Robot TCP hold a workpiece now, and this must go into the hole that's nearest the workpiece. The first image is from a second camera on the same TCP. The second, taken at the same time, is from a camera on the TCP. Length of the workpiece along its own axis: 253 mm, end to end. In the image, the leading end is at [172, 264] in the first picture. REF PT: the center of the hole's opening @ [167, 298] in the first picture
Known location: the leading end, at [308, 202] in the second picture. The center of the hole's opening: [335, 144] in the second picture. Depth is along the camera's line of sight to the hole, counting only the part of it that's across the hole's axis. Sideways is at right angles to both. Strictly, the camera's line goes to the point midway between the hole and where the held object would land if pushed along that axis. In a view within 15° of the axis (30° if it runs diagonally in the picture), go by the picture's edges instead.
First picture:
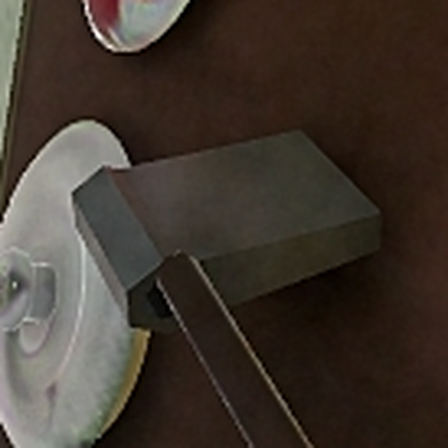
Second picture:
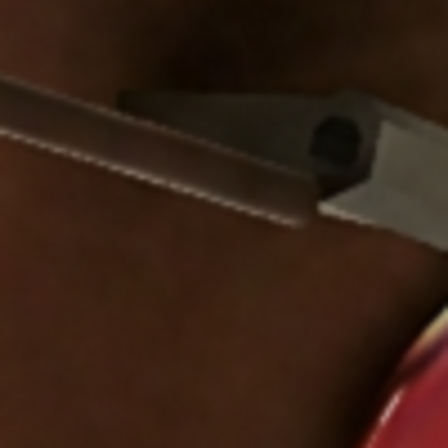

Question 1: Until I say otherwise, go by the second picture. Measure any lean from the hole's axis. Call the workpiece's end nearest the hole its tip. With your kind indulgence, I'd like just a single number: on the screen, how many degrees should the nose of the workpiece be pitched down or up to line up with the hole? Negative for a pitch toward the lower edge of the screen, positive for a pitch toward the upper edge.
-2°

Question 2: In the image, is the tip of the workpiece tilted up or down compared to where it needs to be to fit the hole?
up

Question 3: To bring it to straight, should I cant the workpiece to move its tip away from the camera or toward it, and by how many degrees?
Tip toward the camera, 3°

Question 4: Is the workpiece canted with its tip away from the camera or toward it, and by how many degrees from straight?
Tip away from the camera, 3°

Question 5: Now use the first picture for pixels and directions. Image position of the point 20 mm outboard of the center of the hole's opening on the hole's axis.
[216, 379]

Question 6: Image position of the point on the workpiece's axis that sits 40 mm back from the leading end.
[272, 436]

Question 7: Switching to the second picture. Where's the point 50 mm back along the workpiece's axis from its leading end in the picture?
[47, 119]

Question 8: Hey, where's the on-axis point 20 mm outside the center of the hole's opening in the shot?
[235, 104]

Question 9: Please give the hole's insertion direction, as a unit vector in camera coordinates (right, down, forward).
[0.64, 0.28, 0.71]

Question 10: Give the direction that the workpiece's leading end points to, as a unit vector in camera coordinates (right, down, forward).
[0.62, 0.24, 0.75]

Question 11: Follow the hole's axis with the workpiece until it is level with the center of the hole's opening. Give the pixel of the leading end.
[316, 205]

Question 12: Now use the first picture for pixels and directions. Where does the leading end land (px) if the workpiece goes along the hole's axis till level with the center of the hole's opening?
[168, 258]

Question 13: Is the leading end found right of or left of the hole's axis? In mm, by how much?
right, 3.3 mm
